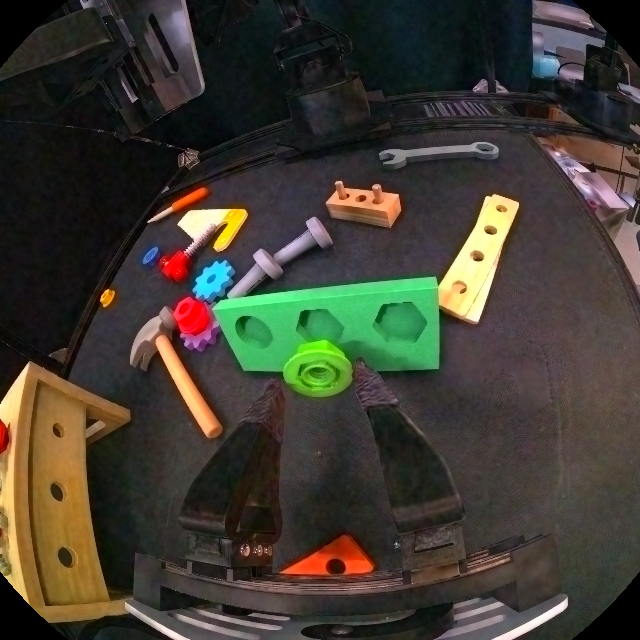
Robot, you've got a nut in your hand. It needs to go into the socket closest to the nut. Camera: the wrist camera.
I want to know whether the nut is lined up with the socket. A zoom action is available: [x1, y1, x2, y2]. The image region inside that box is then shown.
[280, 270, 400, 390]
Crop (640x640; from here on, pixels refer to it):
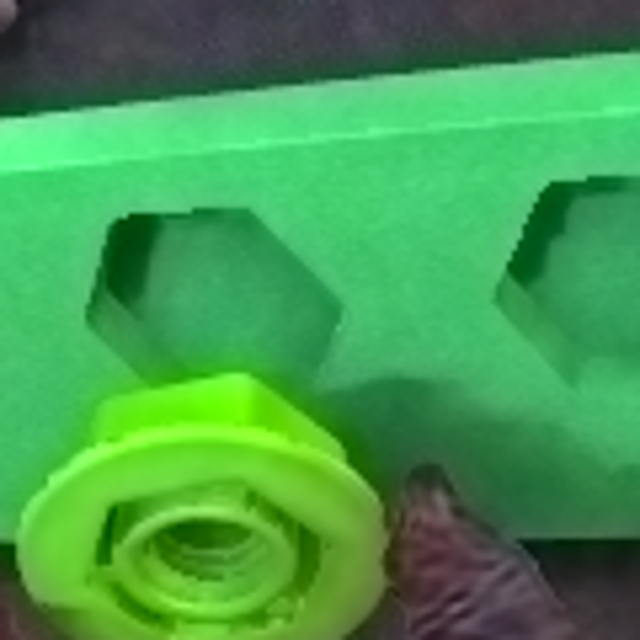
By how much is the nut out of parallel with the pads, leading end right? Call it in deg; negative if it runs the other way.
0
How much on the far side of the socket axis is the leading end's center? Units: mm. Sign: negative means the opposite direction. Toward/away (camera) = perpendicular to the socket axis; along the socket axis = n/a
-5.7
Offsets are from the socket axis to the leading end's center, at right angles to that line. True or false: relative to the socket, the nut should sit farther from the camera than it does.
True
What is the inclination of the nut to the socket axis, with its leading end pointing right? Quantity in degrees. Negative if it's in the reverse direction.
-14
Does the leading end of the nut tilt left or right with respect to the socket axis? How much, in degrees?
14 degrees left
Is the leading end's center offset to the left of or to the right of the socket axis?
Right
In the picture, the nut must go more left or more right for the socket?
More left
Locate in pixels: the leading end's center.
[206, 472]
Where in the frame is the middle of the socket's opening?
[211, 316]
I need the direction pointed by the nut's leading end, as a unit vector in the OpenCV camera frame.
[0.01, -0.61, 0.80]
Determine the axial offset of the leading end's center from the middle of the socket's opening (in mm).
28.7
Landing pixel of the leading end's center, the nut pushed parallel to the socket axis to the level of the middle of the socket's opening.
[272, 299]
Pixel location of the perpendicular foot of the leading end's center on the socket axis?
[138, 487]
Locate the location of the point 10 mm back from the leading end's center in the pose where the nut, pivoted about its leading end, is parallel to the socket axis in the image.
[179, 544]
